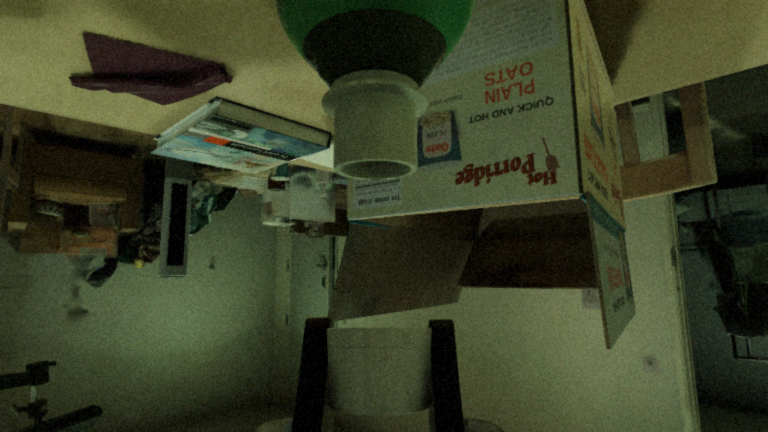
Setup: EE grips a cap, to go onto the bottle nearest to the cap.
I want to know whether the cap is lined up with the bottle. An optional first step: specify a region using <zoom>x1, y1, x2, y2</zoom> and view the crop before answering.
<zoom>190, 62, 560, 432</zoom>
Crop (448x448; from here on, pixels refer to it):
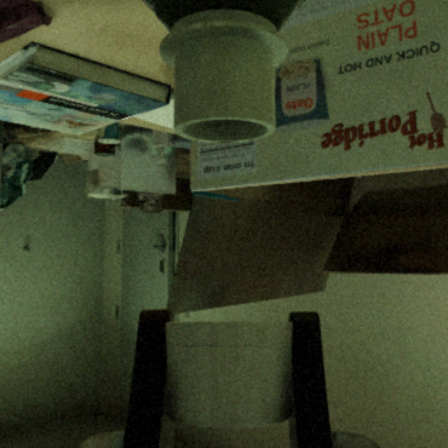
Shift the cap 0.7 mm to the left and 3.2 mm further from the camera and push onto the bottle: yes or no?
No. That move goes the wrong way. Tilt the cap's tail end 7 deg further from the camera, pivoting on its leading end. Move the cap 0.7 mm to the left and 3.2 mm nearer to the camera. Then guide it straight on.
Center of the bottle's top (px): x=224, y=131
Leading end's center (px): x=229, y=321
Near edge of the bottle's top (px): x=224, y=117
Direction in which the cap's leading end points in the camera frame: [0.00, -0.96, 0.26]
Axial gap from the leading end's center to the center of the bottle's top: 46.3 mm
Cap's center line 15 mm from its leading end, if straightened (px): x=230, y=386
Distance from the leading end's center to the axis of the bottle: 3.2 mm
